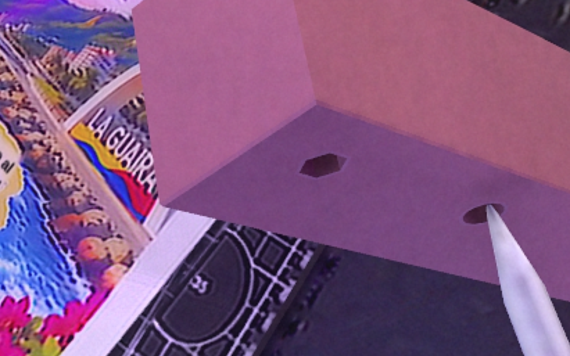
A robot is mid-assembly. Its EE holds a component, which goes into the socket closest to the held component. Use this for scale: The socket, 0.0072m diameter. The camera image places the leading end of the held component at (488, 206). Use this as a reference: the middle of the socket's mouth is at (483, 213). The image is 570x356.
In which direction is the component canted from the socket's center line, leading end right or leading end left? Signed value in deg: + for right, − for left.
-4
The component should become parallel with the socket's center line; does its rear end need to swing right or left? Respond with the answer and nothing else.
Left
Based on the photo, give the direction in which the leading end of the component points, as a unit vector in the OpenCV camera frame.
[-0.27, -0.56, 0.79]
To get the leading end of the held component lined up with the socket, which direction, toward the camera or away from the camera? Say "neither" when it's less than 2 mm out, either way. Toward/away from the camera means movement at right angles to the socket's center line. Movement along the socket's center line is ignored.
Away
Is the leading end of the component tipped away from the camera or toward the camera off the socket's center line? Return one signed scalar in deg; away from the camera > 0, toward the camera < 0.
22
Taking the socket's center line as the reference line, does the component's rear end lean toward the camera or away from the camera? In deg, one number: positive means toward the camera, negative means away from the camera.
22
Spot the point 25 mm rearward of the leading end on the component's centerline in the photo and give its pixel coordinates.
(536, 324)
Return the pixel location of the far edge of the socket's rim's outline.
(486, 222)
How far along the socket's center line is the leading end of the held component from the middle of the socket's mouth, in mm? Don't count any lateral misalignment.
3.1 mm
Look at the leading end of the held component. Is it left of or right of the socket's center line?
Right
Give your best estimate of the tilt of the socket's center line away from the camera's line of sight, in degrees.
67°
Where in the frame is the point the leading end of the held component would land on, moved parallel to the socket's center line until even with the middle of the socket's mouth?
(483, 189)
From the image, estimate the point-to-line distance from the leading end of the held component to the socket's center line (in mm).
9.5 mm
